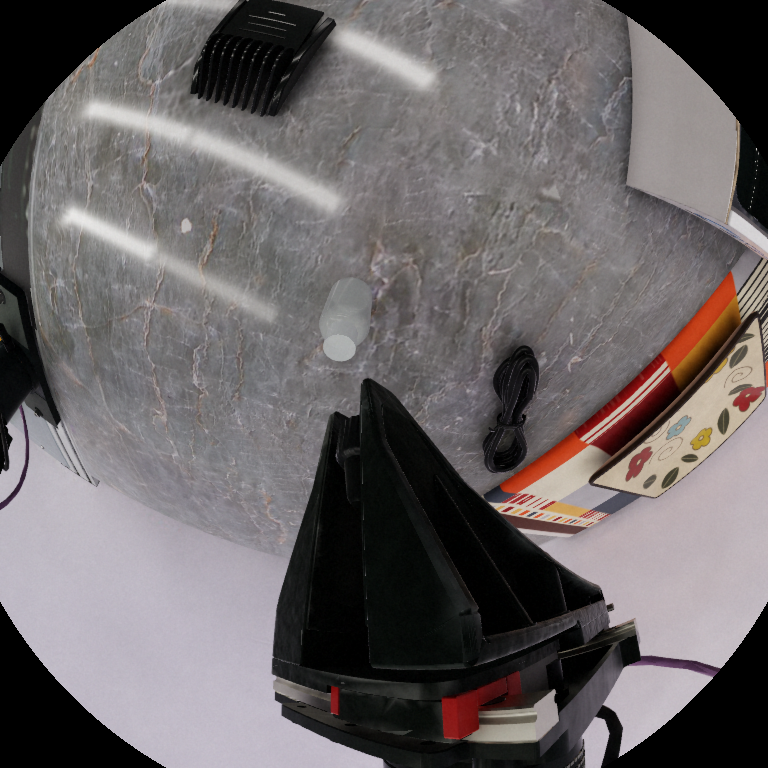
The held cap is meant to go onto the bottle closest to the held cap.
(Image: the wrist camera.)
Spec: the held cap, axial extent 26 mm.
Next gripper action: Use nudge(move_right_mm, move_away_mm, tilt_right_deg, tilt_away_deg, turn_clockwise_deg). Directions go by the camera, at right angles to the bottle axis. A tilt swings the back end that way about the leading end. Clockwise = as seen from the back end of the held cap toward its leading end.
nudge(-11.6, -10.6, 0, 0, 0)
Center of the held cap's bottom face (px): (363, 430)
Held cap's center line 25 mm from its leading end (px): (359, 502)
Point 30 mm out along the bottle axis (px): (326, 410)
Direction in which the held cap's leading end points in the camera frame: [0.00, -0.66, 0.75]
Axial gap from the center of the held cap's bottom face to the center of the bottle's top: 26.9 mm
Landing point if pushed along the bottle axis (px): (367, 375)
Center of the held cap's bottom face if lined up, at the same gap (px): (328, 402)
